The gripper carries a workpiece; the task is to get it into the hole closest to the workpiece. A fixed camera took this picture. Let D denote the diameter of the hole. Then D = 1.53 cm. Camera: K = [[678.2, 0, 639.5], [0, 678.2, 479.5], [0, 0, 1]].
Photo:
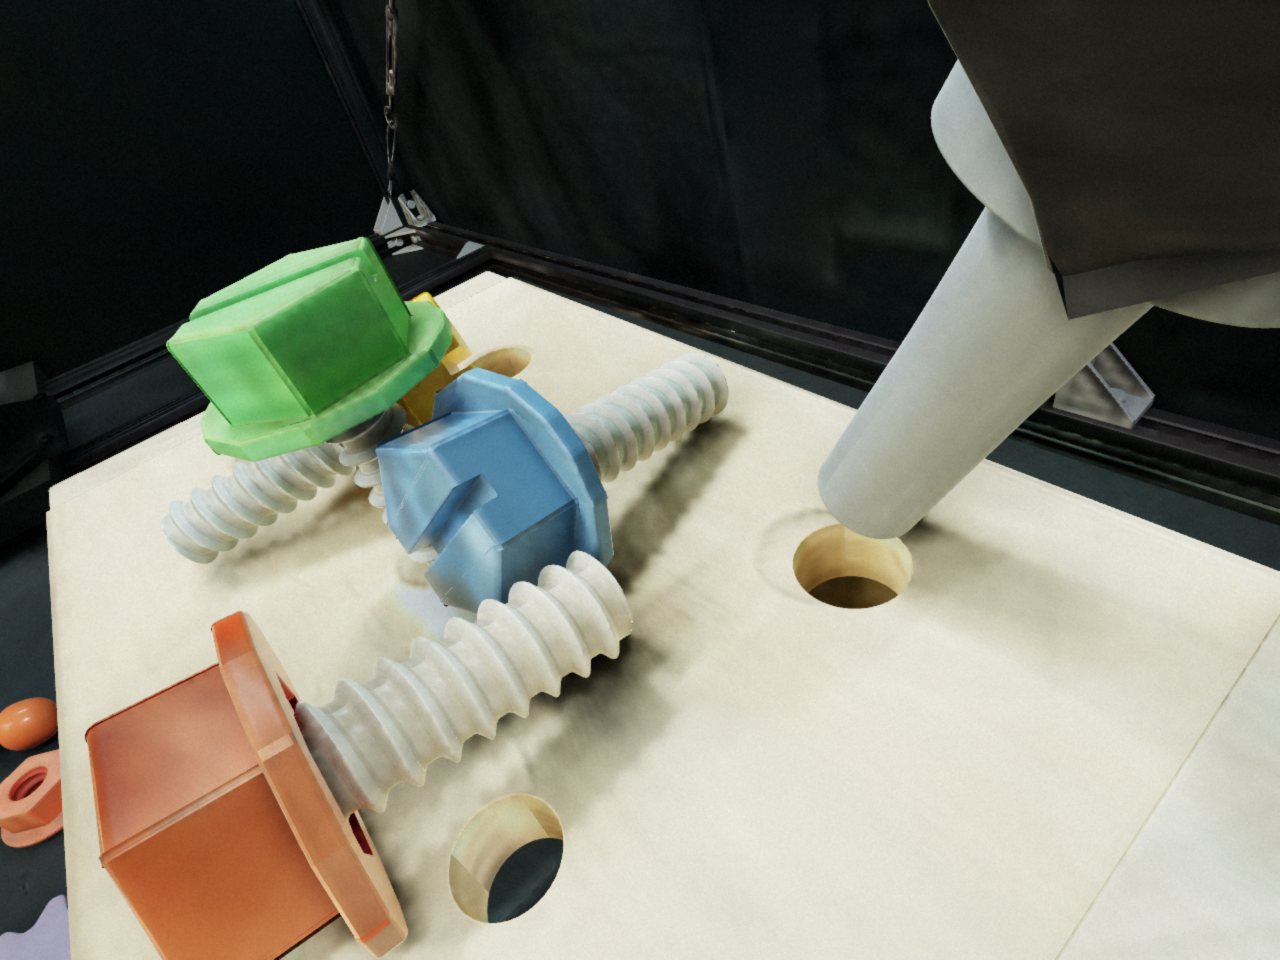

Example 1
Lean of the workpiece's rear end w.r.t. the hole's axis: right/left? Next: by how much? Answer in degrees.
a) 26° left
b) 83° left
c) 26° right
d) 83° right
c

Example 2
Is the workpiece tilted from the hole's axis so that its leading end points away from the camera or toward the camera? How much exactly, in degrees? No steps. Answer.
Away, 11°

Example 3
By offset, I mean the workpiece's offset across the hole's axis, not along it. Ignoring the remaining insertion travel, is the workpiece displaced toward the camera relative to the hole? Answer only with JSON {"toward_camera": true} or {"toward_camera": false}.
{"toward_camera": false}

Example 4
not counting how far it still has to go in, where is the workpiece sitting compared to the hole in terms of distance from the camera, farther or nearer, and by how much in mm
farther, 5.9 mm

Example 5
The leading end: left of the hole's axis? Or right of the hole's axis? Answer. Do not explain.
Right

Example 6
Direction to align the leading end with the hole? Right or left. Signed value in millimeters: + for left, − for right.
2.1
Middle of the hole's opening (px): (851, 562)
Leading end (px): (866, 494)
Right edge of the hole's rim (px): (913, 564)
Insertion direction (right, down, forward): [0.21, 0.75, 0.63]
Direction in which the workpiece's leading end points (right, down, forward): [-0.19, 0.56, 0.81]
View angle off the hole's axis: 42°
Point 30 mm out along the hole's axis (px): (846, 373)
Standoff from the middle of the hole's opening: 7.0 mm
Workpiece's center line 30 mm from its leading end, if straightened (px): (865, 285)
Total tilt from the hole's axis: 28°
